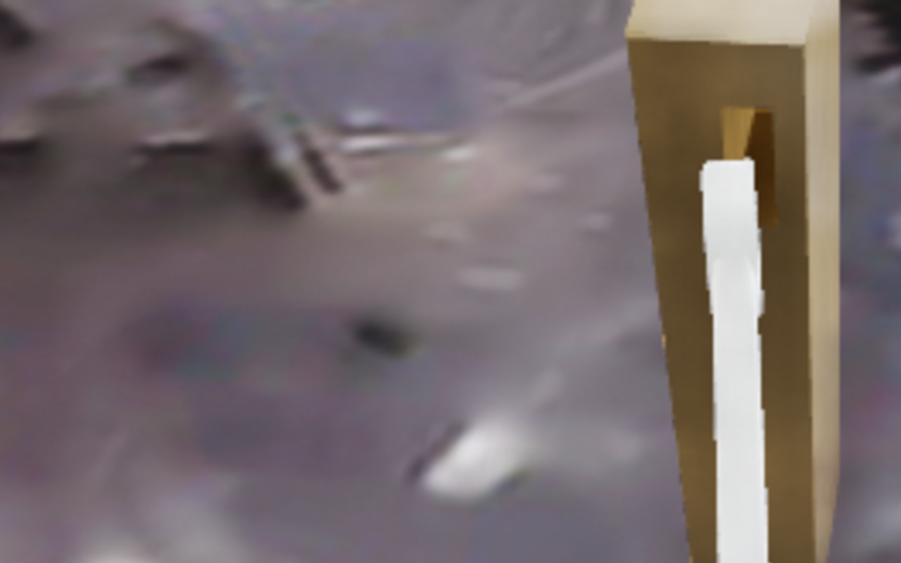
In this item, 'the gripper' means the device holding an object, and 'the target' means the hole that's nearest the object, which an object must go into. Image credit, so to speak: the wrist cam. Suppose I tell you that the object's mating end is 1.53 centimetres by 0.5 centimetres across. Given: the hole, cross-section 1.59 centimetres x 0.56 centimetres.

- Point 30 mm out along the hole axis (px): (708, 358)
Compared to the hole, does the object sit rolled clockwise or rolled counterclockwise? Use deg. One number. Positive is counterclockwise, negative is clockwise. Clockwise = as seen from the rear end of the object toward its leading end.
1
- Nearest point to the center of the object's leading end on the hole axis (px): (734, 238)
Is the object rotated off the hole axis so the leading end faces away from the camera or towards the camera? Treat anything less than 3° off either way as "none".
none
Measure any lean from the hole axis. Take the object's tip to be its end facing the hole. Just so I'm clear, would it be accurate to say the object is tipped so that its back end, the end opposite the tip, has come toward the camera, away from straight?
Yes
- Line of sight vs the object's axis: 39°
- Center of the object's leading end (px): (731, 191)
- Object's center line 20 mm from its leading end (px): (735, 324)
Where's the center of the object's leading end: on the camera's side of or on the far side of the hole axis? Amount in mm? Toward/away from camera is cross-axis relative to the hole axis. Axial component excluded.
6 mm to the camera's side
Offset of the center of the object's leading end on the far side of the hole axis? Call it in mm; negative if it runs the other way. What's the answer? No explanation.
-6
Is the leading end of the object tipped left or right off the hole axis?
Left
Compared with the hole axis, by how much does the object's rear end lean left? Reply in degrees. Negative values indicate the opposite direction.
-9
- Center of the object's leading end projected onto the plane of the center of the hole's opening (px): (747, 121)
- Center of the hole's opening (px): (750, 169)
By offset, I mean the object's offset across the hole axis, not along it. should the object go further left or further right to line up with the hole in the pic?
further right
